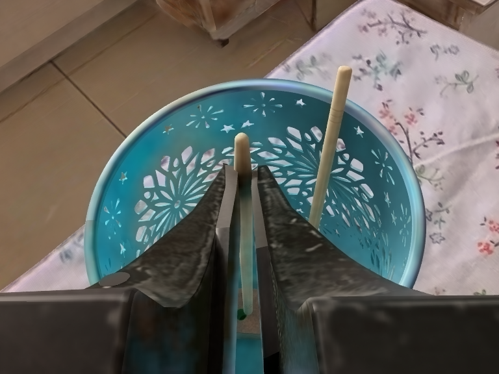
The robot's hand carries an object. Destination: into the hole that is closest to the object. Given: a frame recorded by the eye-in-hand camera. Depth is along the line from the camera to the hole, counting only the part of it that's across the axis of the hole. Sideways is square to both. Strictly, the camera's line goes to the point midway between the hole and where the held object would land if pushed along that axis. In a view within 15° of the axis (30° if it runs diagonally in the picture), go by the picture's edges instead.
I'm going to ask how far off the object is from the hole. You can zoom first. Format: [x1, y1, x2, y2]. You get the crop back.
[190, 250, 290, 350]
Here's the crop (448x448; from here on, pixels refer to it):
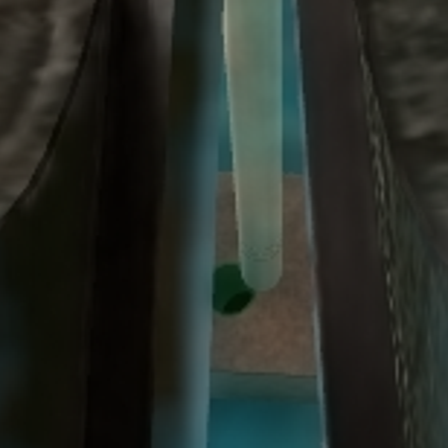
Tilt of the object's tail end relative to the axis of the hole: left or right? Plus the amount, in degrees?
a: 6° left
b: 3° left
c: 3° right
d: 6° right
d
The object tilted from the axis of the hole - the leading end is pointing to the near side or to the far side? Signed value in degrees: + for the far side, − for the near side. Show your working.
Leading end at [261, 272]
50 mm back along its center line: [257, 171]
If it were straight, that would be at [201, 160]
The difference has a component of 36.7 px to the near side
At about 8.07 px/mm, that's 36.7 / 8.07 = 4.5 mm
Its tail end leans asin(4.5 / 50) = 5° that way, so its leading end points to the far side
Answer: +5
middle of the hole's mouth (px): [229, 288]
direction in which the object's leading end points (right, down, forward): [0.01, 0.47, 0.88]
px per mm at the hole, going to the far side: 6.9
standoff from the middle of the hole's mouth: 5.7 mm
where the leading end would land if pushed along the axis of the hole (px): [267, 282]
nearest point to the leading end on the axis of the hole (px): [223, 278]
